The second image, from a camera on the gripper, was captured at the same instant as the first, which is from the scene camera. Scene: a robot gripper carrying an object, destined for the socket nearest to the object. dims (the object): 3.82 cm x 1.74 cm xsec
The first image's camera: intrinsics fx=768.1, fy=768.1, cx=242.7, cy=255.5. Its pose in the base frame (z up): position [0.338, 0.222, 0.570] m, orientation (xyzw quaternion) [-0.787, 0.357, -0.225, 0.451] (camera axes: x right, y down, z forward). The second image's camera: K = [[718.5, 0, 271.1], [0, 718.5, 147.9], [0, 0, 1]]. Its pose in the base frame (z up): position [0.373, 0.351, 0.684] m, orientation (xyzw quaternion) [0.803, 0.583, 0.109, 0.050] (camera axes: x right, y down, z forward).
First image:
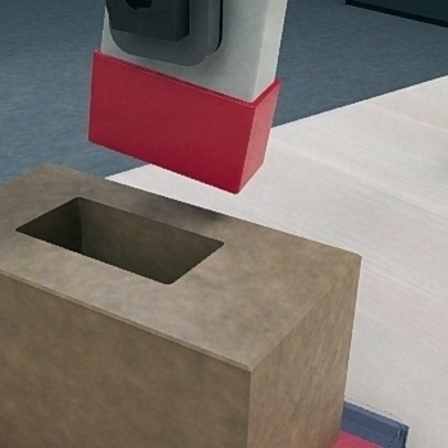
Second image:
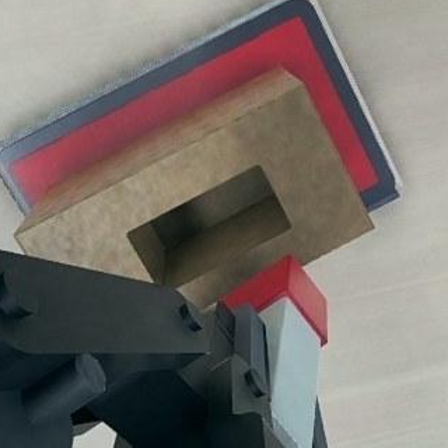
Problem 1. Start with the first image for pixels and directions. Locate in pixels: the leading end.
(176,152)
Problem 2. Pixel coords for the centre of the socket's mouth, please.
(119,236)
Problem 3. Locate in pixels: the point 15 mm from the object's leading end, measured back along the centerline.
(184,94)
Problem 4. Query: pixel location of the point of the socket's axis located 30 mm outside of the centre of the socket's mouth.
(112,104)
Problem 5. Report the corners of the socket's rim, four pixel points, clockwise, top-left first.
(13,230), (78,196), (226,242), (169,285)
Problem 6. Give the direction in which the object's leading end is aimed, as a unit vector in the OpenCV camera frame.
[-0.17, 0.79, 0.59]
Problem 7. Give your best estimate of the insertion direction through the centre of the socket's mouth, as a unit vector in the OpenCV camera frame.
[-0.03, 0.87, 0.49]
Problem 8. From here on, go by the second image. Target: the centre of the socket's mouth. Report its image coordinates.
(210,230)
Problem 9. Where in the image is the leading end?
(252,313)
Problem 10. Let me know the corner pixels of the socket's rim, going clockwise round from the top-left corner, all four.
(124,233), (259,163), (293,227), (162,296)
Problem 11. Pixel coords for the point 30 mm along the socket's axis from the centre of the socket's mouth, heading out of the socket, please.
(214,270)
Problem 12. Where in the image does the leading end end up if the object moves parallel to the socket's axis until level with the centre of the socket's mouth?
(249,295)
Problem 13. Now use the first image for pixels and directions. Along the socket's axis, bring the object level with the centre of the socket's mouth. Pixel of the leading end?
(177,198)
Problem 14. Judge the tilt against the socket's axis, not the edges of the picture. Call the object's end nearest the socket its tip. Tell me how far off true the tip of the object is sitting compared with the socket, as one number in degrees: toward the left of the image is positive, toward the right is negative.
6.9°
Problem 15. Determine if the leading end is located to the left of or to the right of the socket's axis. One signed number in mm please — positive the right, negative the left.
13.5
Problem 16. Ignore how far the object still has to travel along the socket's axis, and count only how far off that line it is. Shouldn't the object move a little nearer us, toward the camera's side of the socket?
Yes
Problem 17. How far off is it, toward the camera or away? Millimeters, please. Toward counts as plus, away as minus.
-18.6 mm
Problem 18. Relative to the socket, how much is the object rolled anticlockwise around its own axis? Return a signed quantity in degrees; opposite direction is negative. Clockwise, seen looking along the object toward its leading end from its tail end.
9.7
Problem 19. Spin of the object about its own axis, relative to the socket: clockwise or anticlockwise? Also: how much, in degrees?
anticlockwise, 9.7°
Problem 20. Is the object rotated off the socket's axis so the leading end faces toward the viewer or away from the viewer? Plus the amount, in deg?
away, 8.4°
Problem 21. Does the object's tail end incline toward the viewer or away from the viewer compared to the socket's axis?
toward
